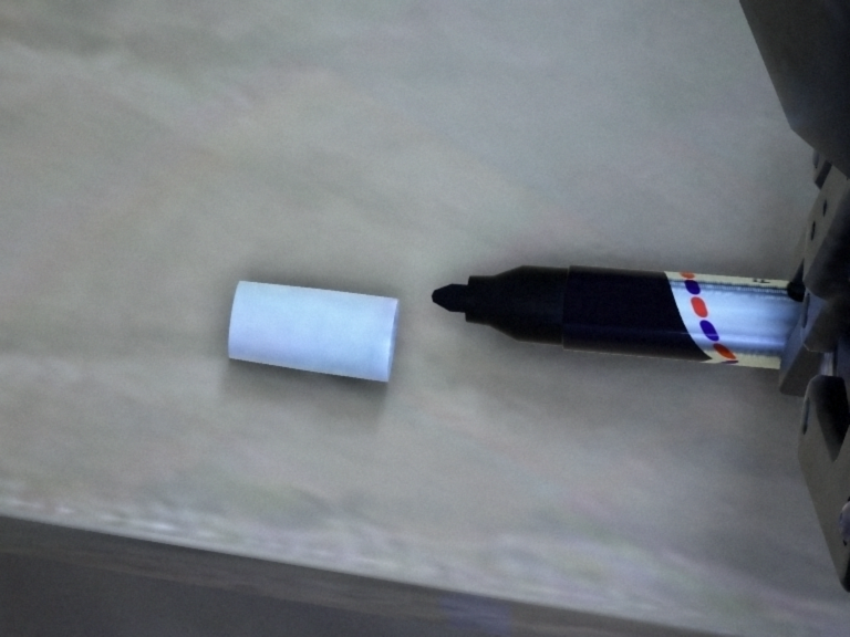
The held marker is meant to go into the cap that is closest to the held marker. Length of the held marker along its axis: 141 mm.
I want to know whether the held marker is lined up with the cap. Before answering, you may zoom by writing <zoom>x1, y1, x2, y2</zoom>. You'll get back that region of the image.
<zoom>320, 110, 660, 450</zoom>
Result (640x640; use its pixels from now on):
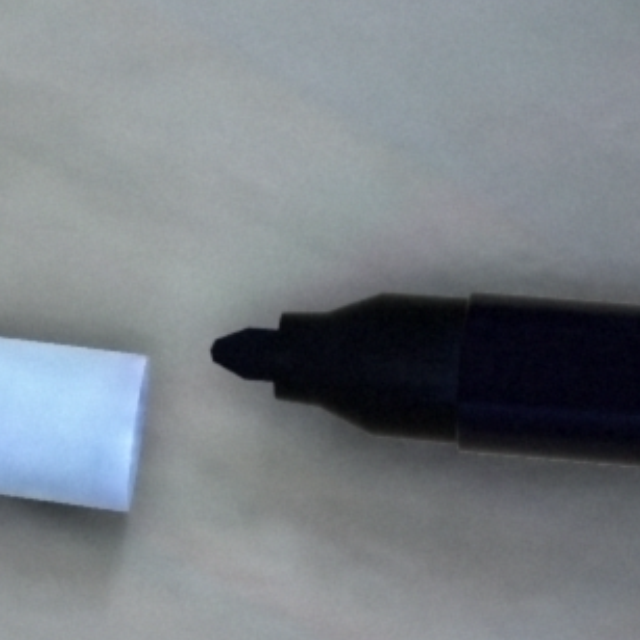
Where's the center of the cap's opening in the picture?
(137, 433)
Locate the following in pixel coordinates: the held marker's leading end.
(209, 350)
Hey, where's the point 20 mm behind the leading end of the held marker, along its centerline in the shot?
(429, 368)
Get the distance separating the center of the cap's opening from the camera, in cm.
40.9 cm
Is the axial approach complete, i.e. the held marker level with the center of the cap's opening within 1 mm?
no
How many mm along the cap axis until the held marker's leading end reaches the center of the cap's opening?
5.5 mm
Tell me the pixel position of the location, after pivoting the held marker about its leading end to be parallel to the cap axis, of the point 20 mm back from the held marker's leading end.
(428, 379)
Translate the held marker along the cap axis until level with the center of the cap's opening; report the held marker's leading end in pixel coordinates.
(149, 342)
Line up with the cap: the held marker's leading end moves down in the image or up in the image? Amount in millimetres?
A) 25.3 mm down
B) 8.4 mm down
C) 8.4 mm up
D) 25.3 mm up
B
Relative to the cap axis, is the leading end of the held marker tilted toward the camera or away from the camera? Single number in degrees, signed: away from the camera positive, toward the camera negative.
4.7
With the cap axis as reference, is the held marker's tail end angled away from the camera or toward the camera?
toward
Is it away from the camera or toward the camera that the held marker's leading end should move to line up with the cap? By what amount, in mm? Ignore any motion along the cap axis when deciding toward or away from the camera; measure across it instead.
Unclear from this view: somewhere between 9.0 mm toward and 6.0 mm away. A closer look or another angle would help.
